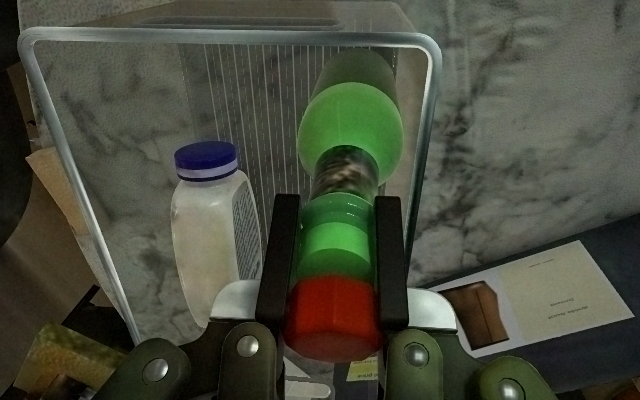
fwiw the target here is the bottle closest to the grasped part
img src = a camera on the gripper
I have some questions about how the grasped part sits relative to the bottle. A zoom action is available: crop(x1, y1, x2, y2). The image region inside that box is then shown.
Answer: crop(250, 220, 430, 400)
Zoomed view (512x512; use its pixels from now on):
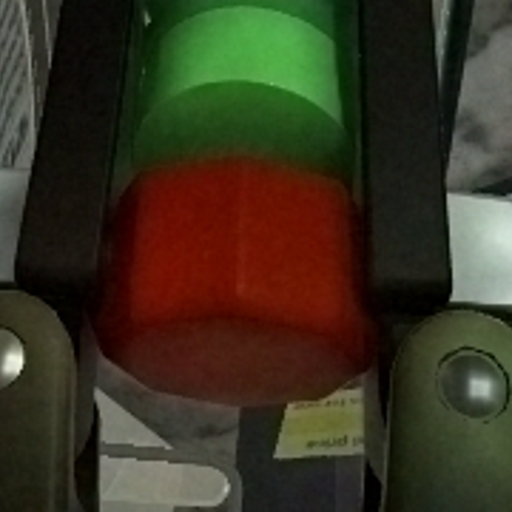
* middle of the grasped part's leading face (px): [239, 220]
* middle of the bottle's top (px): [243, 169]
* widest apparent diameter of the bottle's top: 229 px
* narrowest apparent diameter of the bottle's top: 169 px
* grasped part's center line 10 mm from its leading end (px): [235, 326]
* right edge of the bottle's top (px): [359, 183]
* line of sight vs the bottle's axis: 44°
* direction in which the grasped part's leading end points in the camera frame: [0.06, -0.76, 0.65]
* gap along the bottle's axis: 0.004 m
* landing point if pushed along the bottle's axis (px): [242, 190]
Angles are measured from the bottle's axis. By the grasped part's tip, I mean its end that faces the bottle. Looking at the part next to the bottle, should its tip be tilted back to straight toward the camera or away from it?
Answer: Its tip should be tilted back away from the camera.
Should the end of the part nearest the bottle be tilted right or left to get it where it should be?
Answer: right
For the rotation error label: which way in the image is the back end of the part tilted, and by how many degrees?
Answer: Right, 4°
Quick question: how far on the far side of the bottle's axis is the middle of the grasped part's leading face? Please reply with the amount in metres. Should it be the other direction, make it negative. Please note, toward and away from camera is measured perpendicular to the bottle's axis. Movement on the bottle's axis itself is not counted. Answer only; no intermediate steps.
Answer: +0.003
